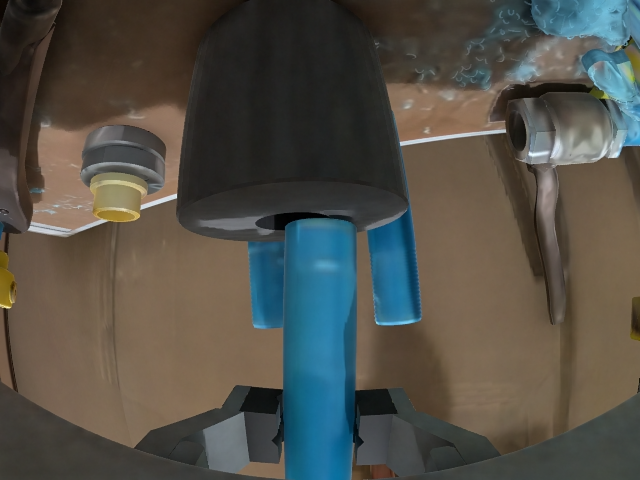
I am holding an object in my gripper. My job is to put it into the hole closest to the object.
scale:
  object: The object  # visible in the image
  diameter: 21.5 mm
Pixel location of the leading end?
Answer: [321, 226]

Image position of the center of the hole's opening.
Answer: [293, 222]

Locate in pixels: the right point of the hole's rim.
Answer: [331, 219]

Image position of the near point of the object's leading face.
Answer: [322, 217]

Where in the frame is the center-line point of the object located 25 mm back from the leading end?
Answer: [320, 310]

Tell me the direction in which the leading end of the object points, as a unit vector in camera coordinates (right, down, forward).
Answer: [0.01, -0.98, 0.19]

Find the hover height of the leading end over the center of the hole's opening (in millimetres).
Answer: 1.4

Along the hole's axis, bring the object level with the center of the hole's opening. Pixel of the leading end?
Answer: [320, 222]

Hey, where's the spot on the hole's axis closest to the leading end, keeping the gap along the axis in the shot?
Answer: [293, 227]

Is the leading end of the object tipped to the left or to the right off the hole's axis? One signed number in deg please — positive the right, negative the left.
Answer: 5

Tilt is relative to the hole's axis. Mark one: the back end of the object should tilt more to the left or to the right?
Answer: right

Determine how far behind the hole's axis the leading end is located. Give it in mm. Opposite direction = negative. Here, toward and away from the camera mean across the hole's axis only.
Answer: 2.5

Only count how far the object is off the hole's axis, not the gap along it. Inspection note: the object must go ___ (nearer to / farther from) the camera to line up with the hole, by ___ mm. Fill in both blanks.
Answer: Nearer to, 2.5 mm
